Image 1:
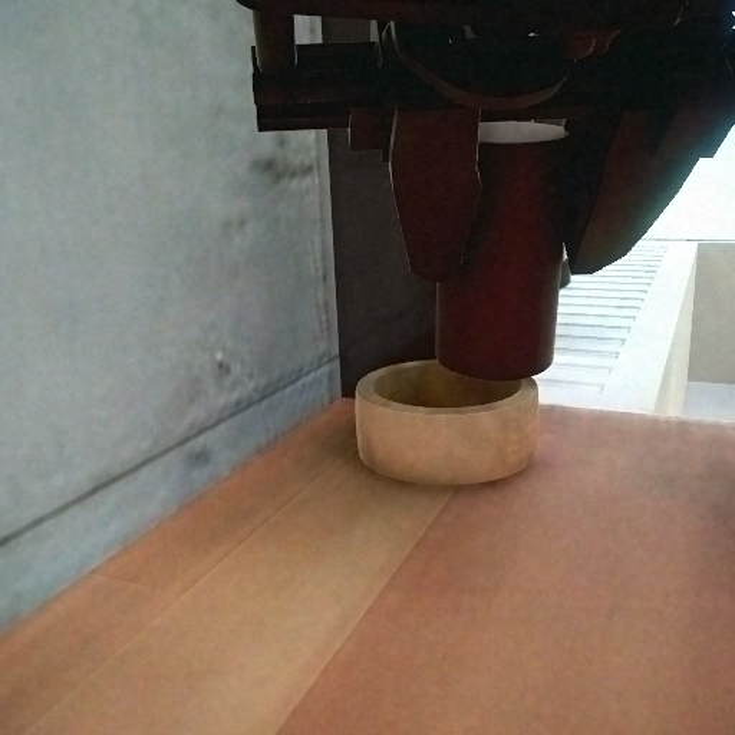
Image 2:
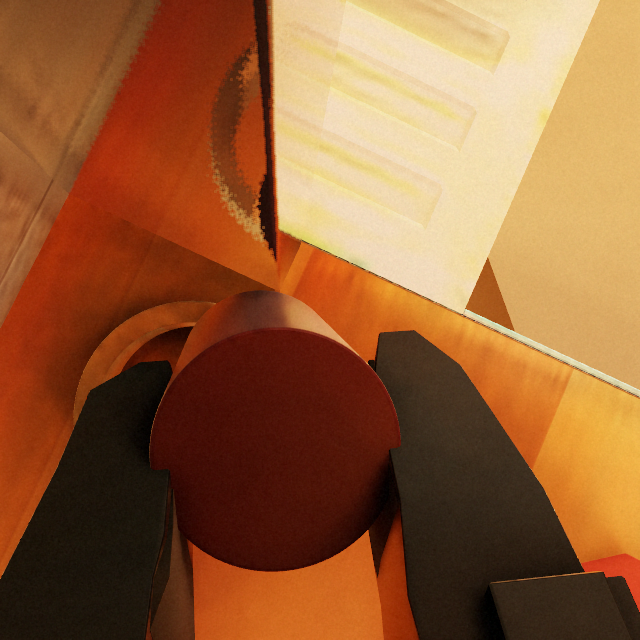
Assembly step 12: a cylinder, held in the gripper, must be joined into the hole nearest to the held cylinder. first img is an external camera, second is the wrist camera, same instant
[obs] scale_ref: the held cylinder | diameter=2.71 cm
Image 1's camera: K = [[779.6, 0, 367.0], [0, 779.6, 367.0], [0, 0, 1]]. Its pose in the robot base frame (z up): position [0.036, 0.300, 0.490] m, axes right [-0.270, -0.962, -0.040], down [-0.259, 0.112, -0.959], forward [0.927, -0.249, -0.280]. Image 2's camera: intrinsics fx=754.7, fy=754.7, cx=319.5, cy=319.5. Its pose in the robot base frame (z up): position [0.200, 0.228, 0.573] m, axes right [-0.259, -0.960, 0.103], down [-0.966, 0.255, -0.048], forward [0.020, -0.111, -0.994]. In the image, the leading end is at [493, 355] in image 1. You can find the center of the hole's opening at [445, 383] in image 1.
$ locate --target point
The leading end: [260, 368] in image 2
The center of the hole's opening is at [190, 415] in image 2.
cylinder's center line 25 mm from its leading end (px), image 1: [498, 252]
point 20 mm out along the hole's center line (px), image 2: [181, 425]
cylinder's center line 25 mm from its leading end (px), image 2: [267, 399]
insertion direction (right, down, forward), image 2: [-0.10, 0.05, 0.99]
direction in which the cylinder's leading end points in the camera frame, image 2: [-0.11, -0.12, 0.99]
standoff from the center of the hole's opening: 3.5 mm
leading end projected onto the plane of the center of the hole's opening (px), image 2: [260, 367]
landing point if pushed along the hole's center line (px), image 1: [493, 370]
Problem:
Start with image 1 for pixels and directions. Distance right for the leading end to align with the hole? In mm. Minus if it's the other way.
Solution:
-10.9
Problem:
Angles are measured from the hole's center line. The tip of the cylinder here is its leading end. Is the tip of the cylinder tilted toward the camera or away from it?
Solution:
away
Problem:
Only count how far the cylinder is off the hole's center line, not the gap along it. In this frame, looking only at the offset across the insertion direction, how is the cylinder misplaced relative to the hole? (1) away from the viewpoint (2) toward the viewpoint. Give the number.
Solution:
1
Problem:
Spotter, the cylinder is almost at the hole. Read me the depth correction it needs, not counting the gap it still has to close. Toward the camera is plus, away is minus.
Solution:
+9.9 mm
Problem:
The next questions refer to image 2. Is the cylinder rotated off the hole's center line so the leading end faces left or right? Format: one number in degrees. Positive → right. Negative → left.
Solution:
-1
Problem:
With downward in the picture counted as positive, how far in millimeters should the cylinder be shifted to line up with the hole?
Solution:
+8.4 mm
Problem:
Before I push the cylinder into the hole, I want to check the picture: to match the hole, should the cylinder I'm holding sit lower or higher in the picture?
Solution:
lower
